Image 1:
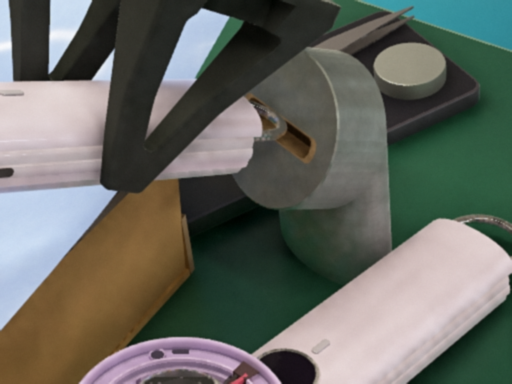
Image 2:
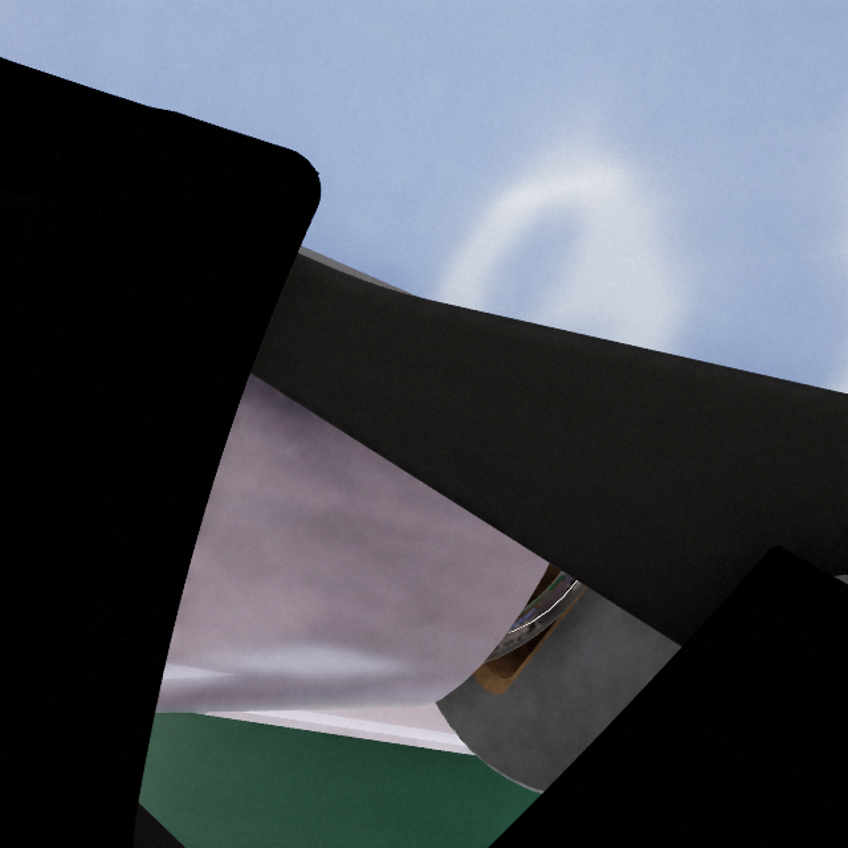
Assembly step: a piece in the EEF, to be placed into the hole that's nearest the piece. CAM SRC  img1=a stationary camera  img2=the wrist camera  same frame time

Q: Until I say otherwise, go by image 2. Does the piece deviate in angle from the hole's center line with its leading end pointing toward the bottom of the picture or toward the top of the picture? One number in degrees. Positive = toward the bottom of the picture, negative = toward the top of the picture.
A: 0
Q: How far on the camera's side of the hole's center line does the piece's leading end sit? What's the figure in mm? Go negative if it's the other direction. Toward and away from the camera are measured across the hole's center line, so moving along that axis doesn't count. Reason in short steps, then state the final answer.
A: Image 2: leading end at (584, 577), hole at (560, 571)
Image 1: leading end at (275, 115), hole at (277, 127)
Let g be the gap along the axis, d the offset away from image 2's camera, and s the offset downward in image 2
s ≈ 0.3 mm
In image 2 it looks -3.1 mm out along the axis: 0.55 g + 0.84 d = -3.1
In image 1 it looks 0.8 mm out along the axis: 0.71 g - 0.13 d - 0.69 s = 0.8
Solving: g = 0.7 mm, d = -4.1 mm
Answer: 4.1
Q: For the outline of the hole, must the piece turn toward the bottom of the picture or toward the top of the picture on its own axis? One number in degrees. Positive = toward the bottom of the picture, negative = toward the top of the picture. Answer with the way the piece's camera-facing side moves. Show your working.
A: Across its leading end, its midline runs from (557, 615) to (611, 537)
Matched to the hole, that would run from (556, 614) to (613, 539)
So it's rolled about 2° toward the top of the picture
Answer: 2
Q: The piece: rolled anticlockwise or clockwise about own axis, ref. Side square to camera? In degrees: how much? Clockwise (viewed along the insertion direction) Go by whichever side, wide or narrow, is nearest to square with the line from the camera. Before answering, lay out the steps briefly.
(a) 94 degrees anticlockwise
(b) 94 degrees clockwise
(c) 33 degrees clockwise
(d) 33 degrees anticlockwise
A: Across its leading end, its midline runs from (557, 615) to (611, 537)
Square to the camera, that would run from (578, 628) to (589, 527)
So it's rolled about 33° clockwise
Answer: c
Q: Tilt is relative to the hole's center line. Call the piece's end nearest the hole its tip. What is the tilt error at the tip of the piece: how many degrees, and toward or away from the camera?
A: 4° toward the camera
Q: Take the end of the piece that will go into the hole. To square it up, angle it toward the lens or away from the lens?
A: Away from the lens
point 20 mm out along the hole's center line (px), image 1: (233, 125)
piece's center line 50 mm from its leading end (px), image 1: (161, 120)
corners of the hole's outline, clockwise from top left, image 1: (250, 95), (313, 140), (305, 161), (243, 115)
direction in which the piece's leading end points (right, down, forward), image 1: [0.72, -0.08, 0.69]
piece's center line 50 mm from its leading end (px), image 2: (256, 531)
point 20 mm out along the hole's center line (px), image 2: (464, 559)
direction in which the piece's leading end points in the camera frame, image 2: [0.71, 0.20, 0.68]
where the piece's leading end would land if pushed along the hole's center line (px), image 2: (586, 577)
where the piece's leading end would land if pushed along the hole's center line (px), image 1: (276, 115)
